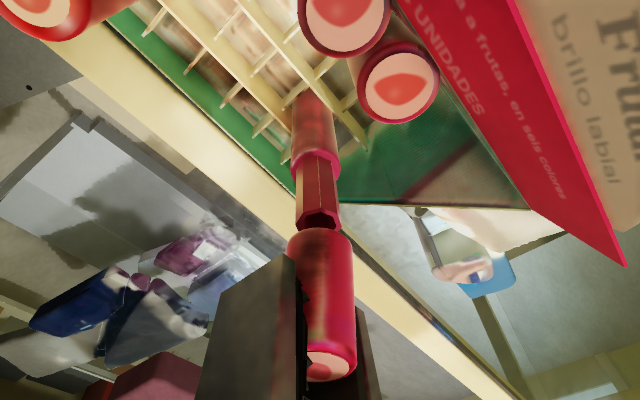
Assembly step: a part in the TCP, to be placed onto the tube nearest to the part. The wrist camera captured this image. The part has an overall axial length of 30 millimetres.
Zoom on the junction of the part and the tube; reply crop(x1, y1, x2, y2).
crop(210, 160, 430, 380)
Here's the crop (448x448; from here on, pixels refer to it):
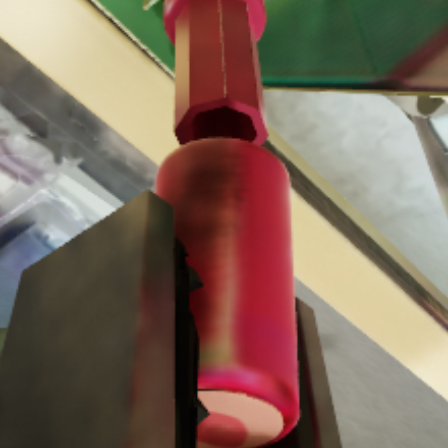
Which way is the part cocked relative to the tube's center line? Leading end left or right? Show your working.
Leading end at (222, 180)
30 mm back along its center line: (212, 420)
If it were straight, that would be at (236, 410)
The difference has a component of 24.9 px left
At about 10.4 px/mm, that's 24.9 / 10.4 = 2.4 mm
Its rear end leans asin(2.4 / 30) = 5° that way, so its leading end points right
So: right
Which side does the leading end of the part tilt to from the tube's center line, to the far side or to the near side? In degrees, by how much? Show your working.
Leading end at (222, 180)
30 mm back along its center line: (212, 420)
If it were straight, that would be at (236, 410)
The difference has a component of 10.0 px to the far side
At about 5.15 px/mm, that's 10.0 / 5.15 = 1.9 mm
Its rear end leans asin(1.9 / 30) = 4° that way, so its leading end points to the near side
So: near side, 4 degrees
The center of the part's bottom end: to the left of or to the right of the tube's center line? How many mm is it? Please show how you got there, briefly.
Leading end at (222, 180), tube at (221, 133)
Gap along the axis ≈ 8.9 mm
Pushed straight on, it lands at (220, 133)
Its miss has a component of 1.5 px left
Scale that way ≈ 7.33 px/mm
Offset = 1.5 / 7.33 = 0.2 mm
So: left, 0.2 mm
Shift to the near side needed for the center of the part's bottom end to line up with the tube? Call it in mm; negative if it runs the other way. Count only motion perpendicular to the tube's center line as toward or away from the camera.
-0.2
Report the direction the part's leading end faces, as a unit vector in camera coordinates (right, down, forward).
[0.03, -0.68, 0.73]
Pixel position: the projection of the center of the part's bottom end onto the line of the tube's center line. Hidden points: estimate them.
(224, 181)
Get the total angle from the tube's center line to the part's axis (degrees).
6 degrees
